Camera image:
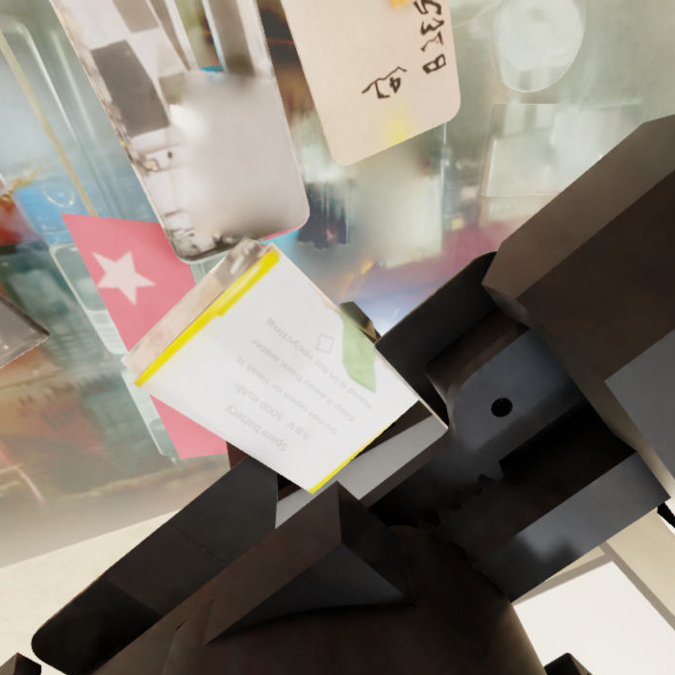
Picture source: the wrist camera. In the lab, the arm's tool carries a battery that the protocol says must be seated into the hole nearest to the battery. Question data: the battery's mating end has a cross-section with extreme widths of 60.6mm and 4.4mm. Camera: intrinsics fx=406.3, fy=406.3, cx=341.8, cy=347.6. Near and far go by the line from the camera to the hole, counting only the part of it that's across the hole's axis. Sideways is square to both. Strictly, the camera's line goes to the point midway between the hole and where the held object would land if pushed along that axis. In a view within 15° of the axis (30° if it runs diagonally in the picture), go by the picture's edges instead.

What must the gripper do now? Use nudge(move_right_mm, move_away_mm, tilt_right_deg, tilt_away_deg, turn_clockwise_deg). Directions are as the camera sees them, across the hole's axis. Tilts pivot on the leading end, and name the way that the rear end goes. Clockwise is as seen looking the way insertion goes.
nudge(-14.7, 14.6, 18, -8, -1)
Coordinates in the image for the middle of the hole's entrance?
(330, 452)
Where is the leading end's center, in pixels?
(366, 444)
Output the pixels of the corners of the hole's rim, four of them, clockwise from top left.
(262, 481), (390, 411), (399, 423), (266, 497)
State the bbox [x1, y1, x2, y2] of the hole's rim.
[262, 411, 399, 497]
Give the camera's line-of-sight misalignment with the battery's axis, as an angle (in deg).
49
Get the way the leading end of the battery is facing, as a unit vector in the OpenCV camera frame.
[0.63, 0.59, 0.50]
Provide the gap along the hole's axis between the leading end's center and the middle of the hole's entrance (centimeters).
1.1
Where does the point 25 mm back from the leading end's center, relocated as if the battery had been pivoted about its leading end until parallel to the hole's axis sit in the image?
(345, 404)
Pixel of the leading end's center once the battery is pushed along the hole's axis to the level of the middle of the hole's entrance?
(373, 459)
